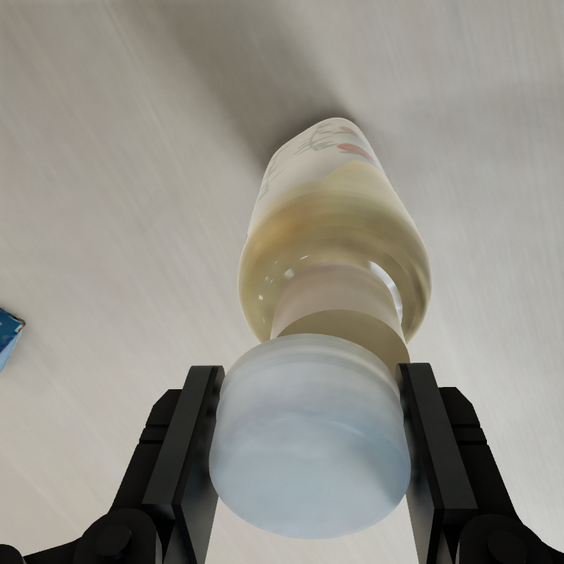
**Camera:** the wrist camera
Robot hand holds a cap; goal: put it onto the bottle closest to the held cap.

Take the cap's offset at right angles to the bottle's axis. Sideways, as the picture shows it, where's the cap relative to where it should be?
Too far left
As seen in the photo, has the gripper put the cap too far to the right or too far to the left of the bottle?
It has put it too far to the left.
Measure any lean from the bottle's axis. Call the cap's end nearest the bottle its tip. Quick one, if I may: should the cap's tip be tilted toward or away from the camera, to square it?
Away
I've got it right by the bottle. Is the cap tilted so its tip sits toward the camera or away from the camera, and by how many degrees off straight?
Tip toward the camera, 3°
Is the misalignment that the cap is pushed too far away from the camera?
Yes
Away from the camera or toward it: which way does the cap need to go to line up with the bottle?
toward
